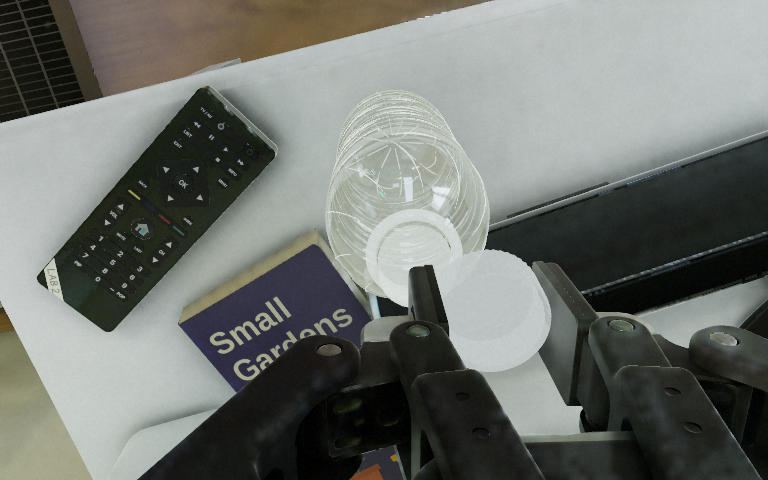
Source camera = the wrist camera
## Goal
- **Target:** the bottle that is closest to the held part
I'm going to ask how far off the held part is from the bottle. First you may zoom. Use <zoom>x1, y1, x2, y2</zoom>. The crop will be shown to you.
<zoom>310, 110, 640, 440</zoom>
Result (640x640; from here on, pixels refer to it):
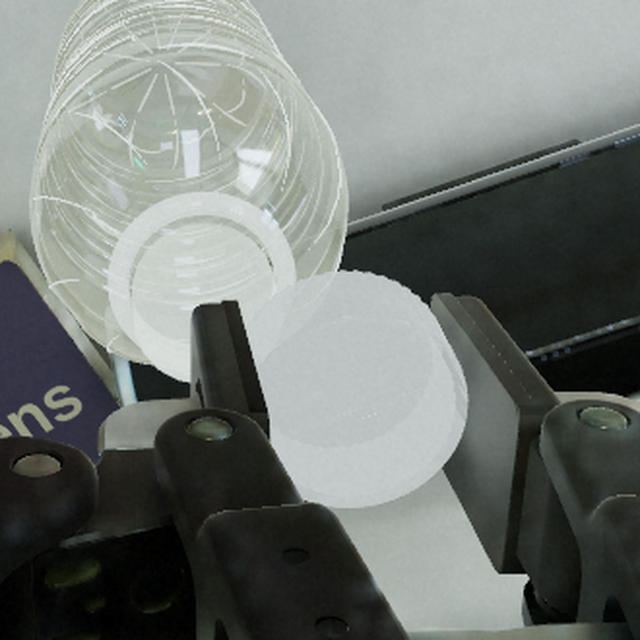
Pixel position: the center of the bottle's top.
x=208, y=317
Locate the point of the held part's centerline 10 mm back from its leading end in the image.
x=352, y=403
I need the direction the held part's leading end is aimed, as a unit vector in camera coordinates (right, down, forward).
[-0.02, -0.38, 0.92]
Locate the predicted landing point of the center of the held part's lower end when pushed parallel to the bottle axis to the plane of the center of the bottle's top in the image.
x=309, y=290
